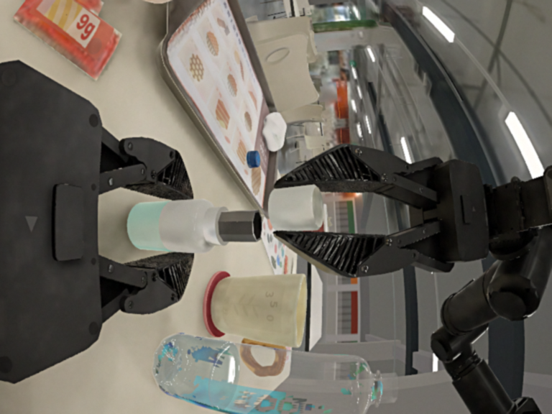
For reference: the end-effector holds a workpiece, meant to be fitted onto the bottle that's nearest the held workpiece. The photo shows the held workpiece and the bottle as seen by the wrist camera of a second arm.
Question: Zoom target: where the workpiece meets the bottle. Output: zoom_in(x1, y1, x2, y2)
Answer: zoom_in(220, 160, 330, 270)
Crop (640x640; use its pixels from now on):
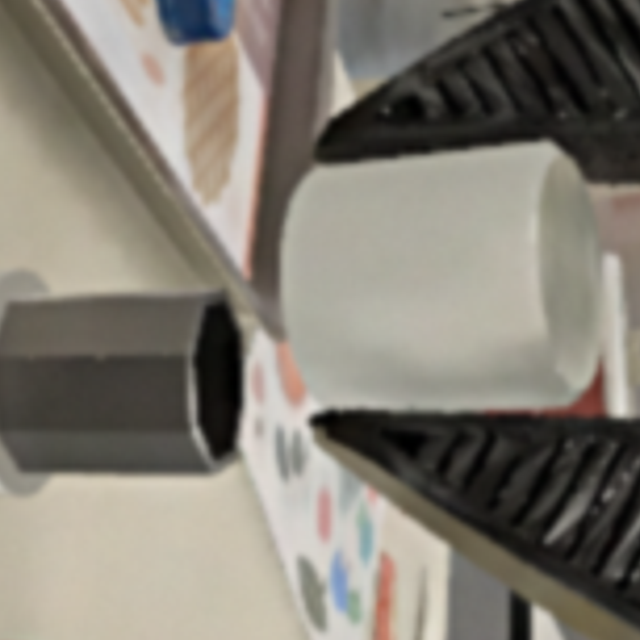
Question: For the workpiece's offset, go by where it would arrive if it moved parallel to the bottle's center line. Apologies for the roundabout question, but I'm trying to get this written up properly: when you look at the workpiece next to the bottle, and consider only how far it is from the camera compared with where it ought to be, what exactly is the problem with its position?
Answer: It's too close to the camera
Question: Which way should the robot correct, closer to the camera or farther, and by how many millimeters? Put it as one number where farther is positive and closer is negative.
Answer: +3.3 mm
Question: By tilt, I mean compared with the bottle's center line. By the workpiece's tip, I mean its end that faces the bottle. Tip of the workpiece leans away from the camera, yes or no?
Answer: Yes
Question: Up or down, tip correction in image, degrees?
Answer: Up 2°
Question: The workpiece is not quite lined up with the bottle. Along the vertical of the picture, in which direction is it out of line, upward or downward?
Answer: Upward
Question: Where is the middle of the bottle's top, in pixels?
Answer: (219, 381)
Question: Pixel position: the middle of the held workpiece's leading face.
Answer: (337, 291)
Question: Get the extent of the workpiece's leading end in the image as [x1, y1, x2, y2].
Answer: [280, 166, 387, 416]
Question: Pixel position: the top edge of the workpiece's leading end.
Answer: (330, 166)
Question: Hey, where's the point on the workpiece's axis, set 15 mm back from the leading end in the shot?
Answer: (468, 280)
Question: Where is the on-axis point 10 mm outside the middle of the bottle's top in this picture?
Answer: (305, 379)
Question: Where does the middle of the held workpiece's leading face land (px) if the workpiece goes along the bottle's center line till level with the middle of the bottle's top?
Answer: (208, 295)
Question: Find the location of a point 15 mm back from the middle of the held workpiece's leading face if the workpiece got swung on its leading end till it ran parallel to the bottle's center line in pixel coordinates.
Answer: (475, 286)
